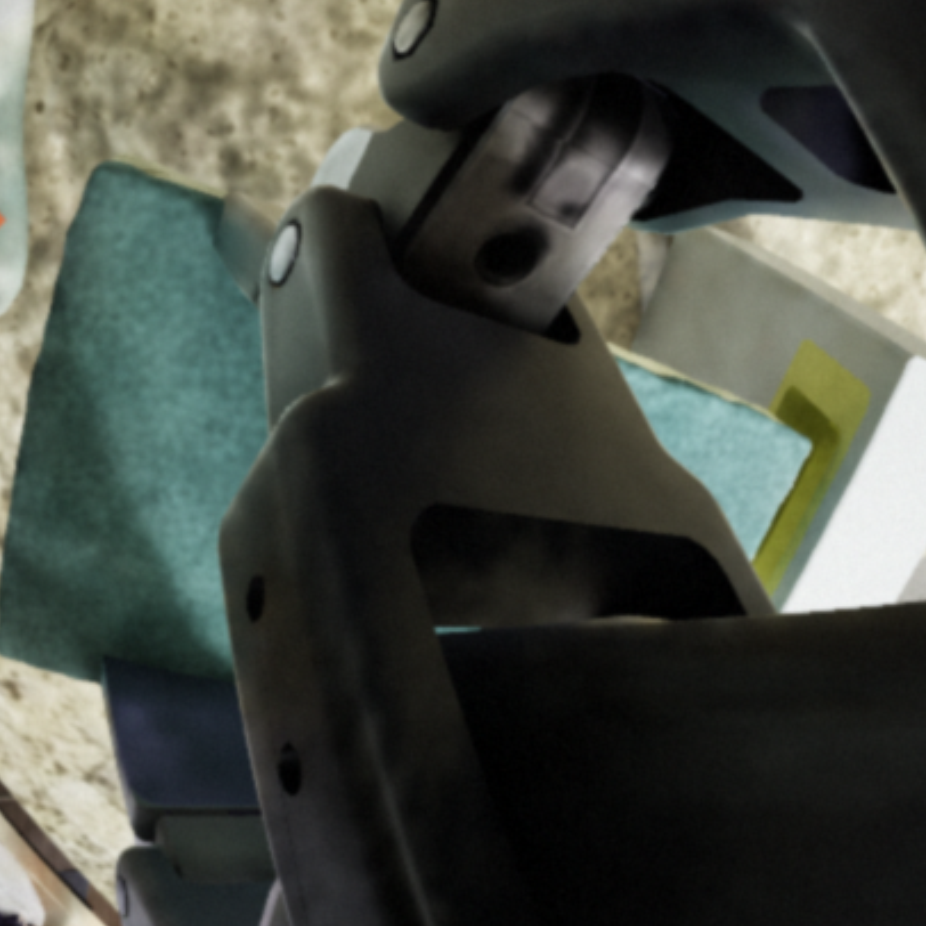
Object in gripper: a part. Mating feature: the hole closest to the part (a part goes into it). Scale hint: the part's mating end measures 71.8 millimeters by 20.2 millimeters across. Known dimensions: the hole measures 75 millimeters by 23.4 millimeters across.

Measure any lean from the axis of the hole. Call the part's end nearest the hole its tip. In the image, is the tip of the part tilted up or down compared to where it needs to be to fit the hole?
down
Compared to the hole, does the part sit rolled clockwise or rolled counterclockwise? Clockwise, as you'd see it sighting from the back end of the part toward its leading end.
counterclockwise
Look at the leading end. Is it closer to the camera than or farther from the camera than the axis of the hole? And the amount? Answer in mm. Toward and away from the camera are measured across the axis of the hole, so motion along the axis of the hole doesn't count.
closer, 6 mm
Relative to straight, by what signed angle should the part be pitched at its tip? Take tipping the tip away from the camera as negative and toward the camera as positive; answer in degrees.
+7.2°
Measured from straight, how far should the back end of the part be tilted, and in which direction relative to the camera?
7.2°, away from the camera
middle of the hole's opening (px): (730, 572)
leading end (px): (704, 596)
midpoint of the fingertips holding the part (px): (200, 449)
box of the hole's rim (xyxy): [649, 385, 833, 740]
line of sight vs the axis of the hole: 57.1°
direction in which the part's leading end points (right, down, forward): [0.84, 0.30, 0.46]
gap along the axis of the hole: 8 mm
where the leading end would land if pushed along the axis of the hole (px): (741, 601)
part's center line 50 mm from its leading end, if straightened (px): (437, 554)
